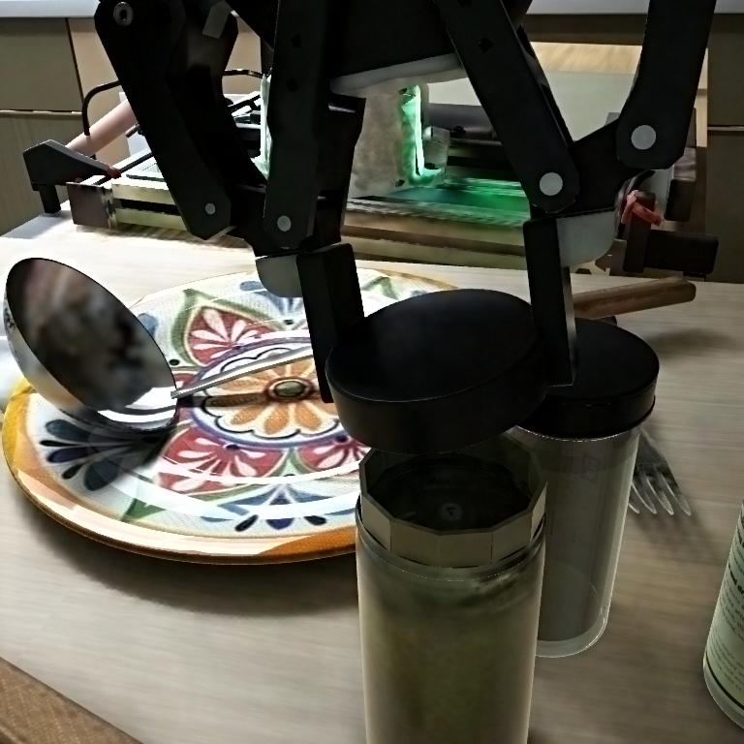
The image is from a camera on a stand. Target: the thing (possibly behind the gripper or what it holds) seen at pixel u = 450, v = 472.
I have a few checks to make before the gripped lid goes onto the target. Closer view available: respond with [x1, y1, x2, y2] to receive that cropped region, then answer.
[280, 250, 630, 600]
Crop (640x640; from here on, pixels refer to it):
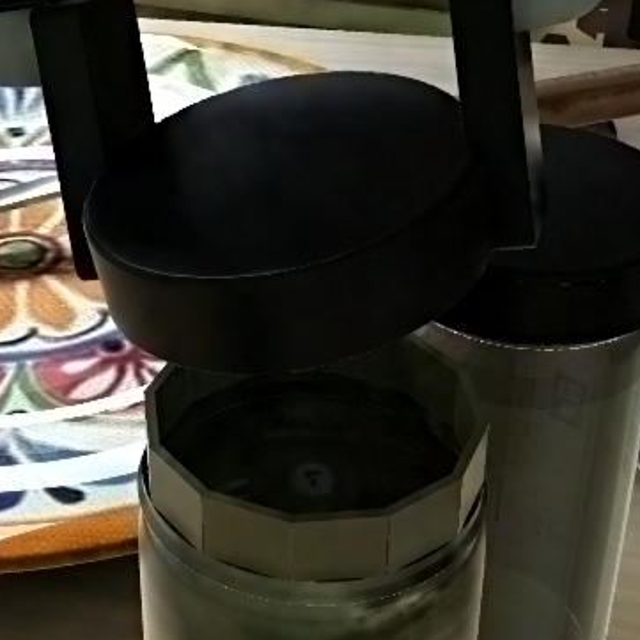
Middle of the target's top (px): (312, 407)
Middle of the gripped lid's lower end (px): (297, 251)
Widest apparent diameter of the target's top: 341 px
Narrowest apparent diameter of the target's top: 209 px
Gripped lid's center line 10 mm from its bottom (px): (281, 186)
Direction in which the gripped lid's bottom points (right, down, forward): [0.24, 0.84, 0.49]
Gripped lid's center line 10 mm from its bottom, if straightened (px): (298, 183)
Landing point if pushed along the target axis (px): (295, 372)
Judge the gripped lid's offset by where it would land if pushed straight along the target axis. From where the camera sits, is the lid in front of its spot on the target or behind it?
behind
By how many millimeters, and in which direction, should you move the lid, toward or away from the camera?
8 mm toward the camera
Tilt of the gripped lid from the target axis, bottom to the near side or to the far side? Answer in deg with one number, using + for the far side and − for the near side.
1
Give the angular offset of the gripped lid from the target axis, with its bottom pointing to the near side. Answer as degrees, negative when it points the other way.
-1
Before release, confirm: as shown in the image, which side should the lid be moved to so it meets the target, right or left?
Right
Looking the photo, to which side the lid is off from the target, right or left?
Left
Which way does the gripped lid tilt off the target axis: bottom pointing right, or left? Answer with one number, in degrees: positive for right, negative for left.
12
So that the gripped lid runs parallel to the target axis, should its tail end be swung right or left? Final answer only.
Right
